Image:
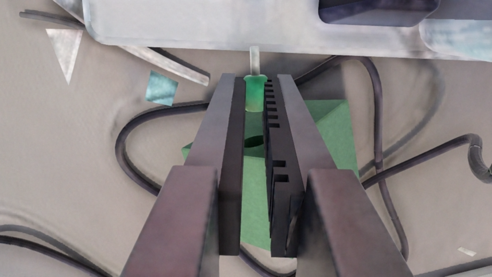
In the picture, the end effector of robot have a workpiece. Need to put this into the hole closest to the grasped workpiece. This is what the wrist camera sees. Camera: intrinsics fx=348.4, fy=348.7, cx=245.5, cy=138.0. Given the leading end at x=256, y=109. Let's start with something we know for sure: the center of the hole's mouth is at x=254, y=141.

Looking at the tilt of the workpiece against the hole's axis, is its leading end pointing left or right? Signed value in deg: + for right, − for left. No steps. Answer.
-11

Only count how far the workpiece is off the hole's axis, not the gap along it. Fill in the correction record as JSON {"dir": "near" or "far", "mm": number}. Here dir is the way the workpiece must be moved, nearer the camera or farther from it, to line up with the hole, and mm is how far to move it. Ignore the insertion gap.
{"dir": "far", "mm": 3.3}

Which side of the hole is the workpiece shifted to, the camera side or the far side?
The camera side, 3.3 mm.

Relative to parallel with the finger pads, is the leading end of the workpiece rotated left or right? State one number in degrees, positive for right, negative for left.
4
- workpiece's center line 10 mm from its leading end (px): x=255, y=72
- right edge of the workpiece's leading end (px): x=269, y=109
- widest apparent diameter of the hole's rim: 30 px
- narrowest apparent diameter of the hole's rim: 10 px
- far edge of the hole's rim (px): x=253, y=136
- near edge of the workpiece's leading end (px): x=257, y=112
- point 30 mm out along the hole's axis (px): x=228, y=36
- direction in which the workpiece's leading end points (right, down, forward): [0.04, 0.96, 0.29]

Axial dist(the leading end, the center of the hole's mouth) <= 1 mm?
no
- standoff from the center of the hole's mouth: 10.0 mm
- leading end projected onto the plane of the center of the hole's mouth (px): x=264, y=143
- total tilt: 12°
